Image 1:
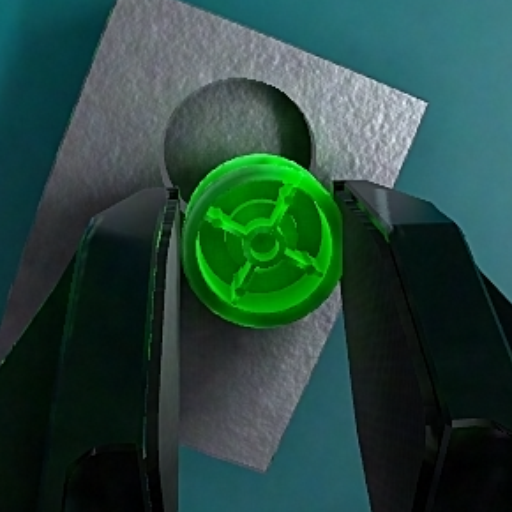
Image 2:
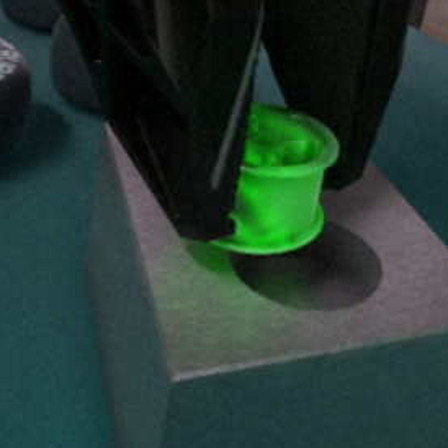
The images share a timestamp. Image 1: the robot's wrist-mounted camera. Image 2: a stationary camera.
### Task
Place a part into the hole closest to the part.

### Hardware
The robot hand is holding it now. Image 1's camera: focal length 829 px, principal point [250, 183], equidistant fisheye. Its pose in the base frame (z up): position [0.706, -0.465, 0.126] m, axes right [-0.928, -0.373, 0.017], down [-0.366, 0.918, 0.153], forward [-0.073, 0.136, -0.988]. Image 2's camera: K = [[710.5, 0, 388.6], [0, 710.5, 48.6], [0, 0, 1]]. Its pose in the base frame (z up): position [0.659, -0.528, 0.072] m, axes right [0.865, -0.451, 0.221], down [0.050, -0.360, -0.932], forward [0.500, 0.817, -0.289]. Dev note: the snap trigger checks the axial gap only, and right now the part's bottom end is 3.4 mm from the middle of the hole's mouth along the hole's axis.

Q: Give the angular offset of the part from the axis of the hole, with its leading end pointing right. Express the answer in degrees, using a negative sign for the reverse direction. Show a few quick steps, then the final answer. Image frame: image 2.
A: Leading end at [253, 211]
10 mm back along its center line: [264, 149]
If it were straight, that would be at [264, 148]
The difference has a component of 0.2 px left
At about 7.26 px/mm, that's 0.2 / 7.26 = 0.0 mm
Its tail end leans asin(0.0 / 10) = 0° that way
Answer: 0

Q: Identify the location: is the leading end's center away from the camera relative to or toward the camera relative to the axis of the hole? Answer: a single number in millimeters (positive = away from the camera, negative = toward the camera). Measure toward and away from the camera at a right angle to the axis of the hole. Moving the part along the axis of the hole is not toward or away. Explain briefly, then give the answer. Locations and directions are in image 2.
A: Leading end at [253, 211], hole at [307, 258]
Gap along the axis ≈ 3.4 mm
Pushed straight in, it lands at [249, 231]
Its miss has a component of 16.9 px away from the camera
Scale that way ≈ 4.05 px/mm
Offset = 16.9 / 4.05 = 4.2 mm
Answer: 4.2

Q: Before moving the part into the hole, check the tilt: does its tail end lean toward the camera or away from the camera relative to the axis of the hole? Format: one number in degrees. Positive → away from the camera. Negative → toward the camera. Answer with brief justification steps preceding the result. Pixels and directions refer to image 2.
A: If it were straight, the part would be seen about 59° from end-on
It's seen about 57° from end-on
Its tail end leans 59 - 57 = 2° toward the camera, so its leading end points away from the camera
Answer: -2

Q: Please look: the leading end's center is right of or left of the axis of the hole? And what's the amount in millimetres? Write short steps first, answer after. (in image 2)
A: Leading end at [253, 211], hole at [307, 258]
Gap along the axis ≈ 3.4 mm
Pushed straight in, it lands at [249, 231]
Its miss has a component of 62.3 px left
Scale that way ≈ 7.05 px/mm
Offset = 62.3 / 7.05 = 8.8 mm
Answer: 8.8 mm left

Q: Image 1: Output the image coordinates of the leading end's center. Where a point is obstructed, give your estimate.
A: [259, 228]

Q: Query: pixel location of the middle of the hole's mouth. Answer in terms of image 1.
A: [237, 157]

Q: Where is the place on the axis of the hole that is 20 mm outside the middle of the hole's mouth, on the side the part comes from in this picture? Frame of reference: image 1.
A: [238, 178]

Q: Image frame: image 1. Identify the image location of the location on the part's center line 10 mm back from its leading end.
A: [263, 244]

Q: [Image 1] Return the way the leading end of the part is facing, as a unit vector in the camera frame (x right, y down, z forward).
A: [-0.04, -0.14, 0.99]

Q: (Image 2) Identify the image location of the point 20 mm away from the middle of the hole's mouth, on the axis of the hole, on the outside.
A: [335, 130]

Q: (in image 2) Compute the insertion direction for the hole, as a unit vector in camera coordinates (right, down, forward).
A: [-0.22, 0.93, 0.29]

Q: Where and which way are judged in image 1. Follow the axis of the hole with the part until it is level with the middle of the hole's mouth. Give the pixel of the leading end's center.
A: [258, 223]
